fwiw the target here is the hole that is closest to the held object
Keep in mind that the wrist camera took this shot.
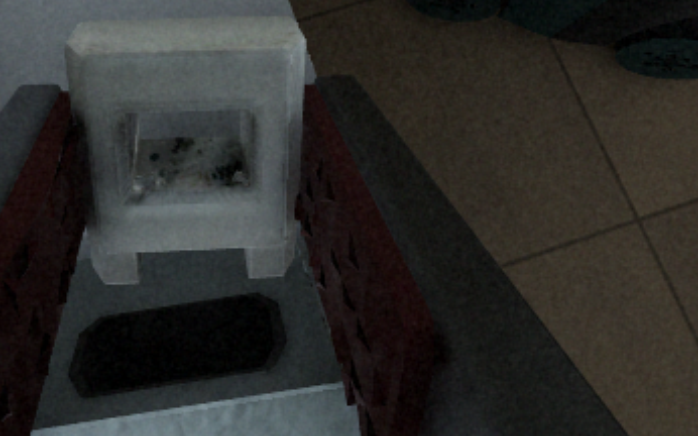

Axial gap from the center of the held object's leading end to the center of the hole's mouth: 13.4 mm
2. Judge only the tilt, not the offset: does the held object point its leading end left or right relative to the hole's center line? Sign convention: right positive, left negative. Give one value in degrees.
-6
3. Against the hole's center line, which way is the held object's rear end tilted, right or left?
Right
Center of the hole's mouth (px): (178, 340)
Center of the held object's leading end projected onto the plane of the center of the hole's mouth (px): (208, 343)
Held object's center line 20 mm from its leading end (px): (188, 131)
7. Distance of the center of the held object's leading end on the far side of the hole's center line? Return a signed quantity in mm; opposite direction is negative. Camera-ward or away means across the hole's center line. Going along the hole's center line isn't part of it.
-2.1
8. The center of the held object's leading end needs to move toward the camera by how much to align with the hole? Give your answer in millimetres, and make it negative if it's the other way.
-2.1
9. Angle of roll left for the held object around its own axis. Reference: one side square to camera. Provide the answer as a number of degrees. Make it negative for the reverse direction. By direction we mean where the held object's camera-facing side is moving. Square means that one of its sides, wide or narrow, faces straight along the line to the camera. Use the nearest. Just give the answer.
1
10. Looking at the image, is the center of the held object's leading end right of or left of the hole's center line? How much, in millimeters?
4.2 mm right
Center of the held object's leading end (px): (194, 261)
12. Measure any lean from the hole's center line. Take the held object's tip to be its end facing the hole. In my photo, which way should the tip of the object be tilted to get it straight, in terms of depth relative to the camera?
Toward the camera
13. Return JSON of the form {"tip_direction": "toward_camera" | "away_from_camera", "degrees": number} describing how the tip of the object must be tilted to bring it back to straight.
{"tip_direction": "toward_camera", "degrees": 9}
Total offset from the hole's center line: 4.7 mm
